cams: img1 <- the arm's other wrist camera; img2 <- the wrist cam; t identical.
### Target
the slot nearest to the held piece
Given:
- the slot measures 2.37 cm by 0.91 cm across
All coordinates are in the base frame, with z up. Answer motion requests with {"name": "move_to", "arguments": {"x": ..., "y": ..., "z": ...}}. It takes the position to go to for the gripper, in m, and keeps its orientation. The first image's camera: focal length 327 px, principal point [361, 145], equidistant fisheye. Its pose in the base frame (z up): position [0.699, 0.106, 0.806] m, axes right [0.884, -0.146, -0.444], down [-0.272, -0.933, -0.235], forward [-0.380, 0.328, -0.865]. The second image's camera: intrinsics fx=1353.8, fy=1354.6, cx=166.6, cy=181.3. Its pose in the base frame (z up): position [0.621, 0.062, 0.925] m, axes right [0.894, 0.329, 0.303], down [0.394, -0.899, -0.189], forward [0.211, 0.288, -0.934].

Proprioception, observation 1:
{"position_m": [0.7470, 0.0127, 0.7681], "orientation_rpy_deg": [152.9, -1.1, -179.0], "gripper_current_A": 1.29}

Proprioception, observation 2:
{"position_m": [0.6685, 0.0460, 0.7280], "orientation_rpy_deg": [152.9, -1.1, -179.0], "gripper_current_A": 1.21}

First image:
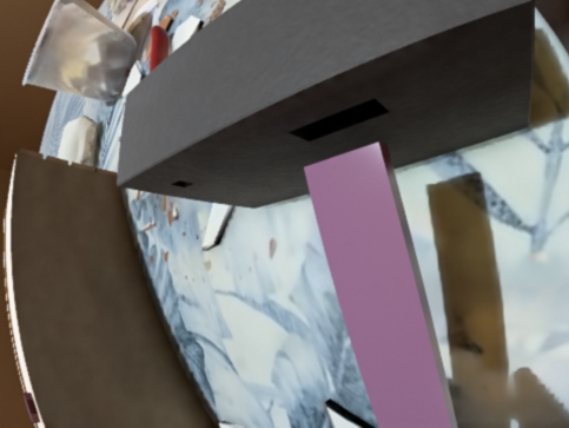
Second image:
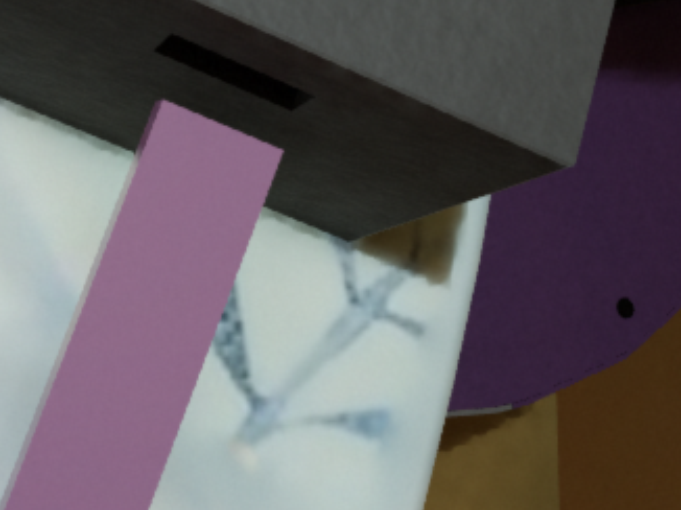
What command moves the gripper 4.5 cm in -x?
{"name": "move_to", "arguments": {"x": 0.6235, "y": 0.0460, "z": 0.7280}}

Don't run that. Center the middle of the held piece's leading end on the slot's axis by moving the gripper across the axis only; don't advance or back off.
{"name": "move_to", "arguments": {"x": 0.6682, "y": 0.0460, "z": 0.7276}}

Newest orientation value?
[152.9, -1.1, -179.0]
